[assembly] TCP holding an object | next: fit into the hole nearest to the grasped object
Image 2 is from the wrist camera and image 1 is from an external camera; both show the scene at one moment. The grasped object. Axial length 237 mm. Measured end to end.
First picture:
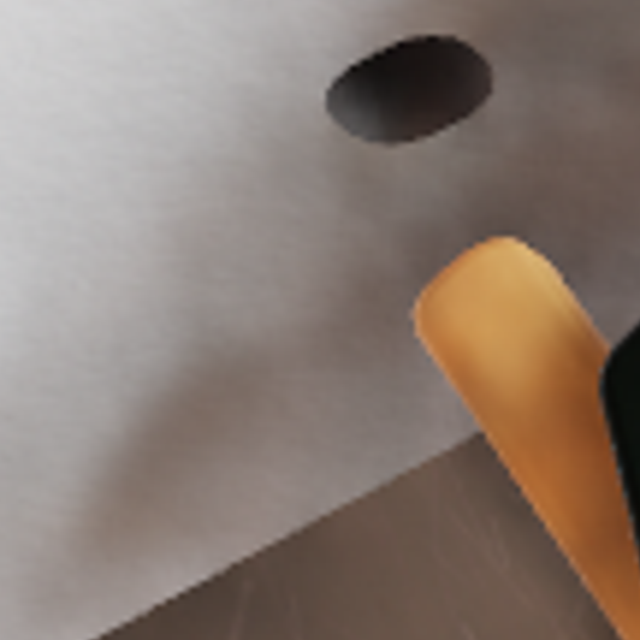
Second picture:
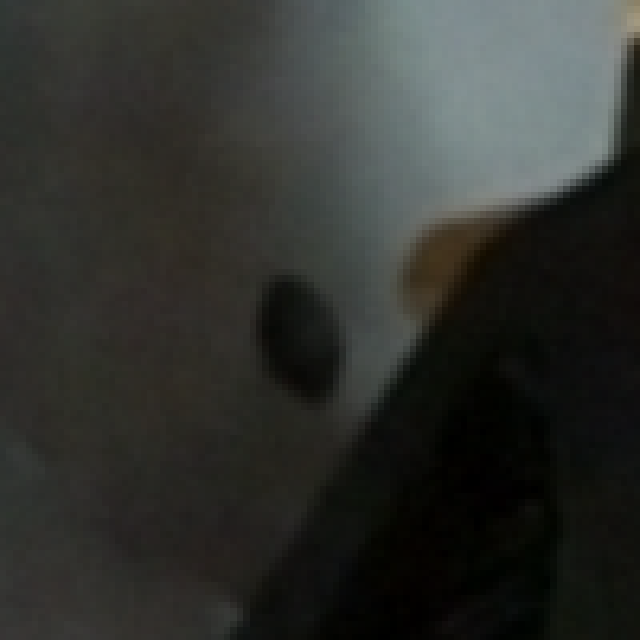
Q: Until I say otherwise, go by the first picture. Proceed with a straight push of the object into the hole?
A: No. Tilt the object's back end 16° left, pivoting on its leading end. Then slide it straight in.
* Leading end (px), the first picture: (472, 283)
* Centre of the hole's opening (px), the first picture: (410, 91)
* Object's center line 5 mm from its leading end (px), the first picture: (523, 355)
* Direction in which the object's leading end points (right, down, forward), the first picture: [-0.52, -0.72, 0.46]
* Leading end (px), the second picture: (437, 286)
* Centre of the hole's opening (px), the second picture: (301, 339)
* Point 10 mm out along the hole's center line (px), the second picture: (415, 292)
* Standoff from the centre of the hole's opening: 12.0 mm
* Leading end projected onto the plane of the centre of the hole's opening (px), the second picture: (299, 343)
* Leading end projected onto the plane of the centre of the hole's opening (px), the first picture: (417, 88)

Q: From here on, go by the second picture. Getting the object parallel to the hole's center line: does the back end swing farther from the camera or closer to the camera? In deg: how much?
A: 15° farther

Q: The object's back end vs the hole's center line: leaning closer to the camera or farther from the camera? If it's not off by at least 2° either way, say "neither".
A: Closer
